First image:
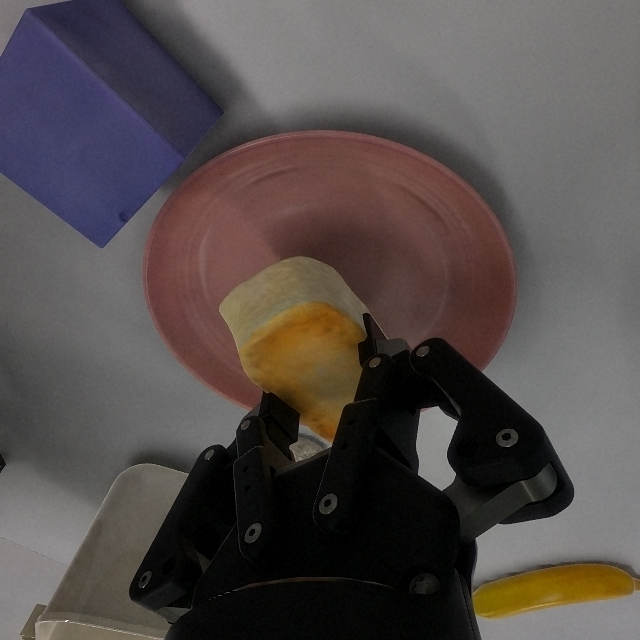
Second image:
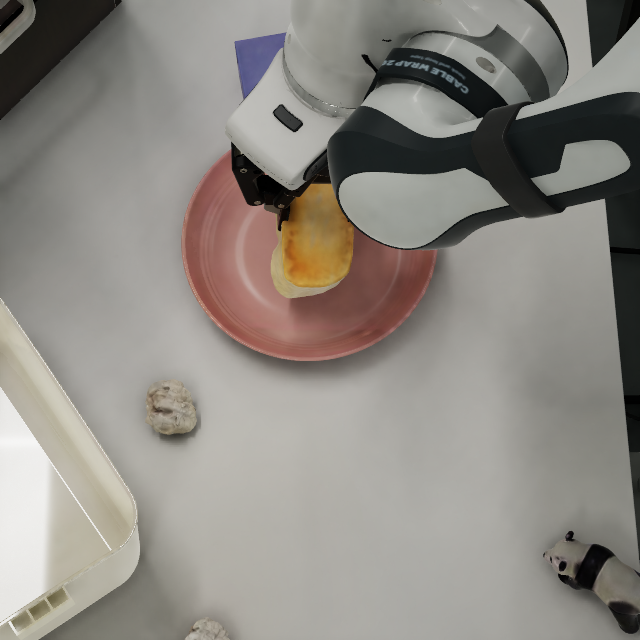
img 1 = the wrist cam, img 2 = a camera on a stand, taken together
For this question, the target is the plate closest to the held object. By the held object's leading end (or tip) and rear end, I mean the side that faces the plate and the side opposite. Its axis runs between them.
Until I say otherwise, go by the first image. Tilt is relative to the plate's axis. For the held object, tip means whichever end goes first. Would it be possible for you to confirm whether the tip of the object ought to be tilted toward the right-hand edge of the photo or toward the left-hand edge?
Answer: It ought to be tilted toward the right-hand edge.

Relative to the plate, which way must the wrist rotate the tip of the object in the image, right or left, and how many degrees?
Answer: Right, 12.8 degrees

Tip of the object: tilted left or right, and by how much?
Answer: Left by 12.8°
